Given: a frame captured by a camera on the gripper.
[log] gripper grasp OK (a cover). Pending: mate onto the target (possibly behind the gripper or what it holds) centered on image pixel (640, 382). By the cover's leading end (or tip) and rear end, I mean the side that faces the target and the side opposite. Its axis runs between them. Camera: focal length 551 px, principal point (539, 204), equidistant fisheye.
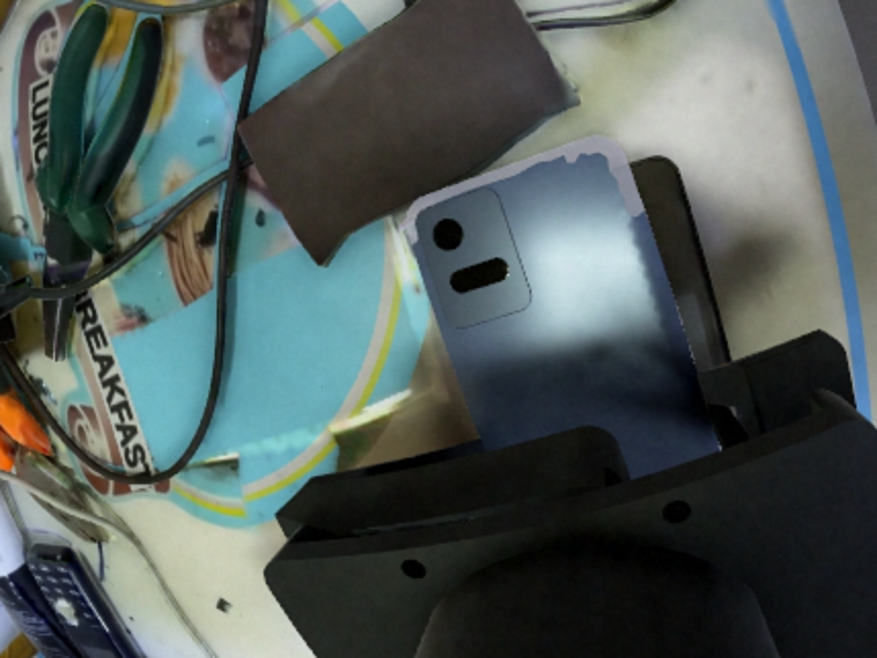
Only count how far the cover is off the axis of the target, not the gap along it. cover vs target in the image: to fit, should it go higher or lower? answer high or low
low
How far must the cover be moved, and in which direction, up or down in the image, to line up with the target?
1.8 mm down
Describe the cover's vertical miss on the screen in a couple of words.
Too far up
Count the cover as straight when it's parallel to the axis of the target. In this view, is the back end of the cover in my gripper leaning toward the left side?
Yes
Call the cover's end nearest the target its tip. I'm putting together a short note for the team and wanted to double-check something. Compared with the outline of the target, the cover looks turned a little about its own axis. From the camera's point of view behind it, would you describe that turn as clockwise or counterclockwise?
Counterclockwise
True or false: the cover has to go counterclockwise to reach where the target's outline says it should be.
False.
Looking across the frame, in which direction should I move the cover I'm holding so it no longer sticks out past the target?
To the right.
